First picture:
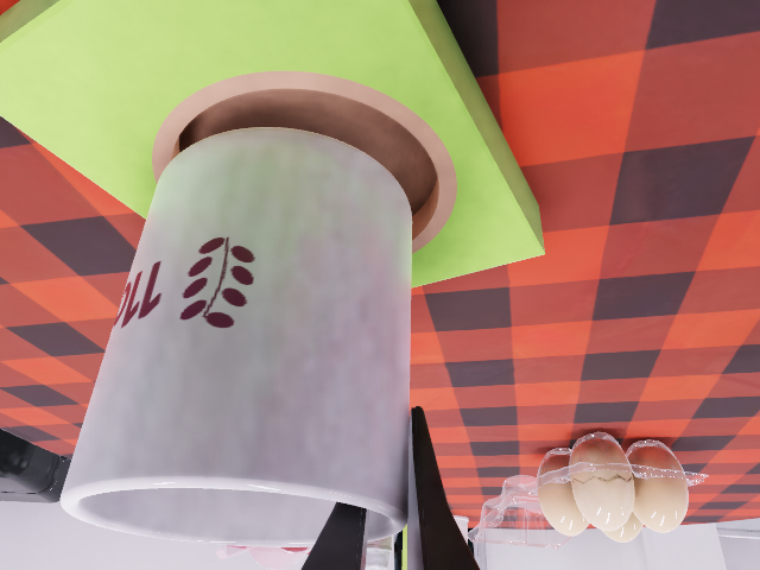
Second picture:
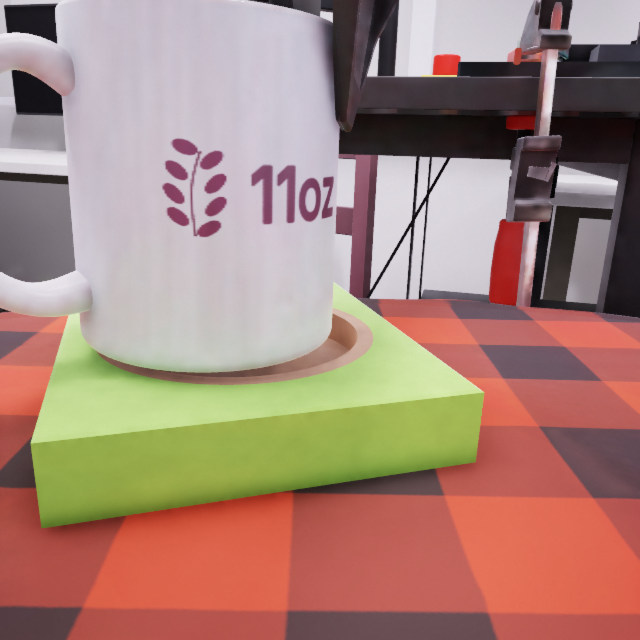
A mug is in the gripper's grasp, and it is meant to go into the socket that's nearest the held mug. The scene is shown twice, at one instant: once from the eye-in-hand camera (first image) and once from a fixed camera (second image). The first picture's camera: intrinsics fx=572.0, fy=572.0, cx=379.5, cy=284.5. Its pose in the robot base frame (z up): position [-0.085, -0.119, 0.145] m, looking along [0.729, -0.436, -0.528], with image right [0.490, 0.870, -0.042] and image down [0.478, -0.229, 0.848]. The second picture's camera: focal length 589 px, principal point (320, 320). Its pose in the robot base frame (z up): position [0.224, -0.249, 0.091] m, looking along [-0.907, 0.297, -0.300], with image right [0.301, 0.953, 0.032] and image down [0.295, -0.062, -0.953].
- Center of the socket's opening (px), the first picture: (306, 195)
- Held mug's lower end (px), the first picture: (287, 215)
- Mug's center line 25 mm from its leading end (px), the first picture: (278, 278)
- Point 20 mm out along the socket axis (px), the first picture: (299, 244)
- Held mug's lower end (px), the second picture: (211, 330)
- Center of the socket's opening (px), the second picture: (238, 331)
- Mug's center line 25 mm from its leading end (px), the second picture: (210, 259)
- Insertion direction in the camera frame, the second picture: [-0.03, 0.95, 0.30]
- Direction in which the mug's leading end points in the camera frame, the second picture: [-0.05, 0.95, 0.31]
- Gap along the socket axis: 2 mm
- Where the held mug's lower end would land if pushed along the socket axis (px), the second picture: (211, 336)
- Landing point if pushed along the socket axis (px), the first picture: (288, 210)
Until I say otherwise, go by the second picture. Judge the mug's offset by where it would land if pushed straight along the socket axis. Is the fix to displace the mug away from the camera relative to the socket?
Yes
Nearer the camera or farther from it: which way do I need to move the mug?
Farther from it.
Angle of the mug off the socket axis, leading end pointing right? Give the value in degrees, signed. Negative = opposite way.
-1.0
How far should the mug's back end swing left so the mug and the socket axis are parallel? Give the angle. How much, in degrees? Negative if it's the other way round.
1.0
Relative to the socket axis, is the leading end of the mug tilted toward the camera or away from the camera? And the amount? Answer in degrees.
Away, 0.5 degrees
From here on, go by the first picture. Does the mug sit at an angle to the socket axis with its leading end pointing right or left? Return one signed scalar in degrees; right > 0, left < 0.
-1.2
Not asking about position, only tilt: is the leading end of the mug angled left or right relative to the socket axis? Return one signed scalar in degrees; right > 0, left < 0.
-1.2
